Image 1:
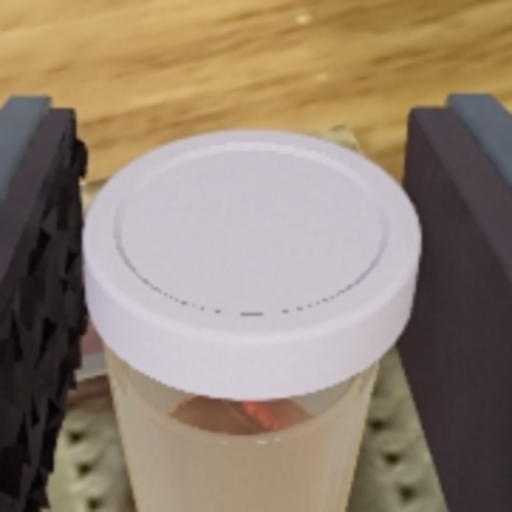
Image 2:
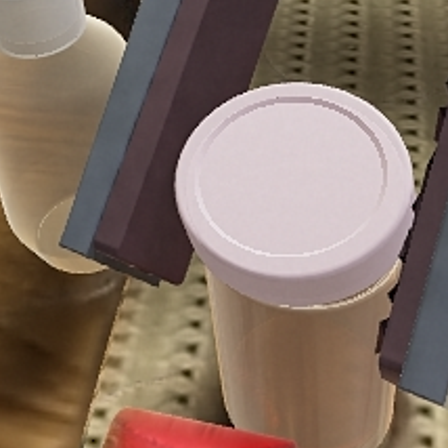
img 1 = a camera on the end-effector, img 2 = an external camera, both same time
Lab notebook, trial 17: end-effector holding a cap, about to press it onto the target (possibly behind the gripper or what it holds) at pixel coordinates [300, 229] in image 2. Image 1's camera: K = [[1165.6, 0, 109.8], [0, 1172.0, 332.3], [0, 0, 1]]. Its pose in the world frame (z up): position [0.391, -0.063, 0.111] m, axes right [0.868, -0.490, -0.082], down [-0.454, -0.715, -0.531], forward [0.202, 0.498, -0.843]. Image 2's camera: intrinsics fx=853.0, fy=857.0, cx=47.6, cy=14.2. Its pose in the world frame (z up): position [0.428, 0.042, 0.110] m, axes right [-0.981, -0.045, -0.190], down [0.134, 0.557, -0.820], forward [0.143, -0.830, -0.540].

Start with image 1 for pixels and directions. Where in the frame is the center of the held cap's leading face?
(247, 283)

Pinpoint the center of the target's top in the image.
(241, 318)

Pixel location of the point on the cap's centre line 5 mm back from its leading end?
(248, 229)

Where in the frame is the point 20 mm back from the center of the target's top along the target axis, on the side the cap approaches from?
(246, 140)

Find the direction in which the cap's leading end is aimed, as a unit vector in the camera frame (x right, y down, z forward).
[0.06, 0.72, 0.69]

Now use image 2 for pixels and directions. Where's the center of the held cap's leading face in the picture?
(295, 200)

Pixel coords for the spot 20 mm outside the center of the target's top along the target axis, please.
(293, 86)

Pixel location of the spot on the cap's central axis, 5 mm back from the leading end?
(288, 175)

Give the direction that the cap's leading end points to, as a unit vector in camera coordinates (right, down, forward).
[0.33, 0.67, 0.67]

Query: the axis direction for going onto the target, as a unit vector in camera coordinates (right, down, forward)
[0.19, 0.82, 0.54]

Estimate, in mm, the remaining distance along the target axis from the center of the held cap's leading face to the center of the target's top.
4.4 mm

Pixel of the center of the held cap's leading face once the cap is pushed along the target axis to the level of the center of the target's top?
(296, 229)

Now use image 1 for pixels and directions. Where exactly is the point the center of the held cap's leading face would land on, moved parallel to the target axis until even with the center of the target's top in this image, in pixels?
(246, 316)

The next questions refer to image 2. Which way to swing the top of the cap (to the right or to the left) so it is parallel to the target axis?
Right

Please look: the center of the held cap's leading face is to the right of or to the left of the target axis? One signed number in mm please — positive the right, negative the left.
-0.4

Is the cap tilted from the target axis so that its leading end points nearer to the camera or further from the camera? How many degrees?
Further, 13 degrees

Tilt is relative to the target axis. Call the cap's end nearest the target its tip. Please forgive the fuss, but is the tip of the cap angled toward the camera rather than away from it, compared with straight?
No
